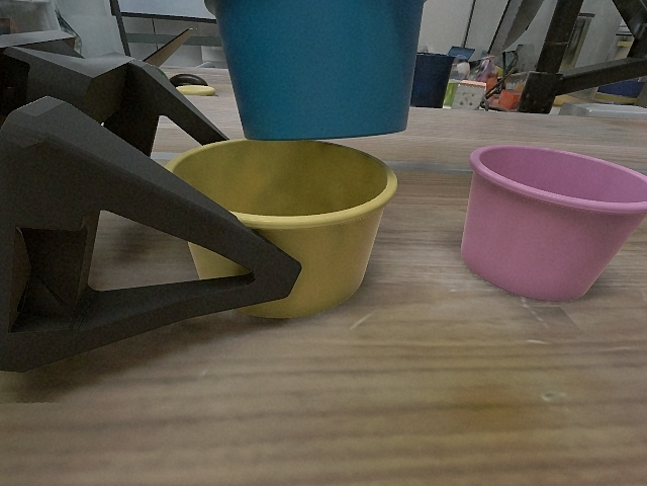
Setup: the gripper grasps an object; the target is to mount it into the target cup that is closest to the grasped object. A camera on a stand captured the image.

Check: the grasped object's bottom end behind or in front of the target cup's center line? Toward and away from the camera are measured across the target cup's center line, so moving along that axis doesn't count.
Behind

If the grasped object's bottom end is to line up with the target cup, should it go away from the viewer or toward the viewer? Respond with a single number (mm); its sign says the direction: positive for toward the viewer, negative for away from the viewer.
14.0

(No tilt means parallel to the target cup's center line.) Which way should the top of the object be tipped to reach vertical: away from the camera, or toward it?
toward

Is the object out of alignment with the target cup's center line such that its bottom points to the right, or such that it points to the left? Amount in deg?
6° right
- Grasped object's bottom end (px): (325, 133)
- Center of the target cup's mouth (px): (282, 167)
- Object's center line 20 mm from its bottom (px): (322, 81)
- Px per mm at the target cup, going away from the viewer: 0.9
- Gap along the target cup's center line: 10.7 mm
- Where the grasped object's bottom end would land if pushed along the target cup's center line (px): (323, 158)
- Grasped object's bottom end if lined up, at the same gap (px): (282, 140)
